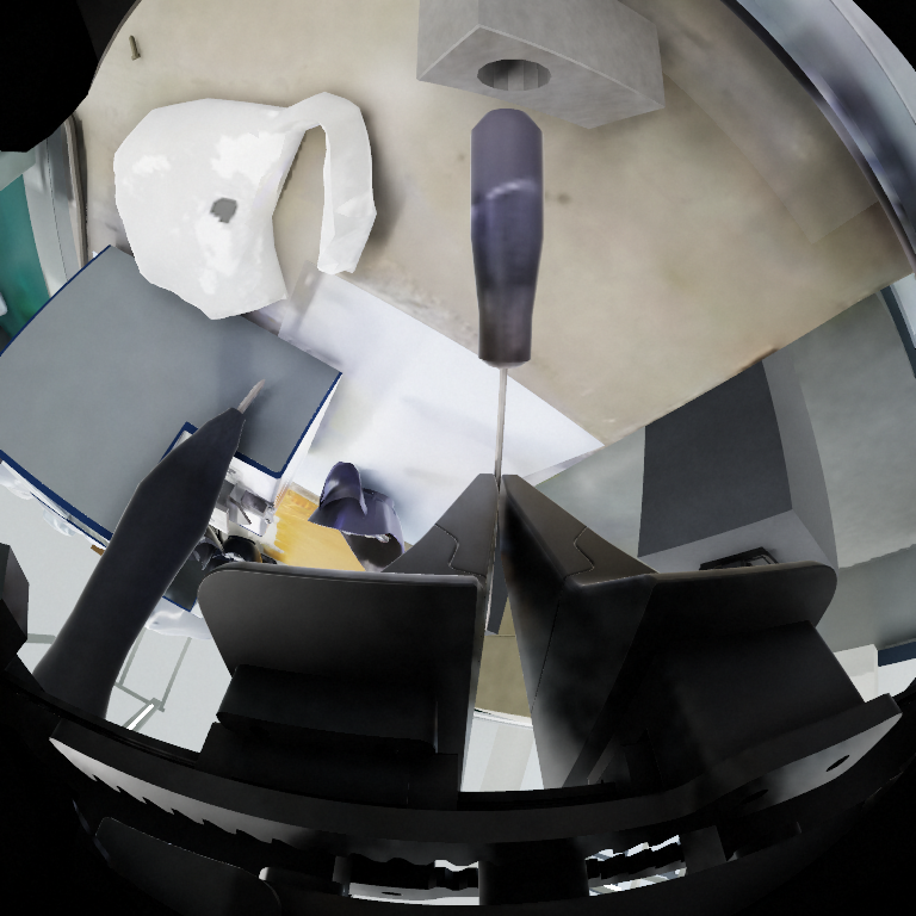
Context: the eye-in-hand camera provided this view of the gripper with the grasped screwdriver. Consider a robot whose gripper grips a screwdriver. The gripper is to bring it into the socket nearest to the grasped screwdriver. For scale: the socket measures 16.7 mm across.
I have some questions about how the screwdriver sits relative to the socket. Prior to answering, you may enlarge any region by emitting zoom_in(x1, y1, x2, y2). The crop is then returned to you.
zoom_in(280, 0, 710, 430)
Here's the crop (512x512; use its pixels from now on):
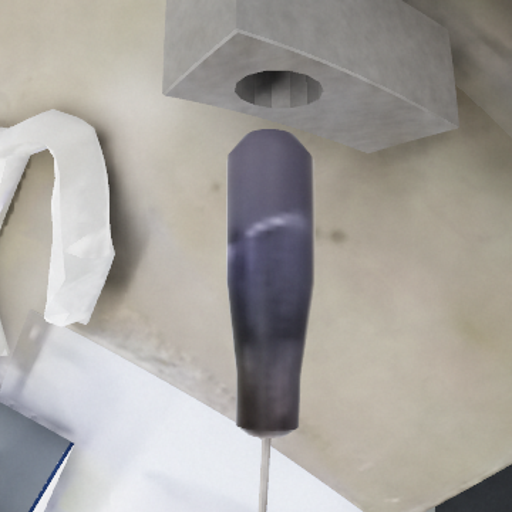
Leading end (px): (270, 138)
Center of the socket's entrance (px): (278, 90)
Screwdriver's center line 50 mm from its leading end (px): (267, 394)
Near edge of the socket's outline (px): (278, 69)
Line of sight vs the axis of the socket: 61 degrees
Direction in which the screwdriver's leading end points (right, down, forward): [0.01, -0.93, -0.37]
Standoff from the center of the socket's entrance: 11.1 mm
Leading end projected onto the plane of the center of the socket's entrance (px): (269, 89)
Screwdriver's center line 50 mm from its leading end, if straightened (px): (268, 395)

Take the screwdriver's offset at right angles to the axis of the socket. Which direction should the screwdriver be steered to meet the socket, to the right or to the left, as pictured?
It should be steered to the right.

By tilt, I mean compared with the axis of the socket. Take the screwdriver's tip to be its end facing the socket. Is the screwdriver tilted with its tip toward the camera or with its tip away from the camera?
It's tilted 2° with its tip toward the camera.

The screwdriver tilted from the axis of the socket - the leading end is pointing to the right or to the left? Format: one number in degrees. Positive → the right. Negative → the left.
0

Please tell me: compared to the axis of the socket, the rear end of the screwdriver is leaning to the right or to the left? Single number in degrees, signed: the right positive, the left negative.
0
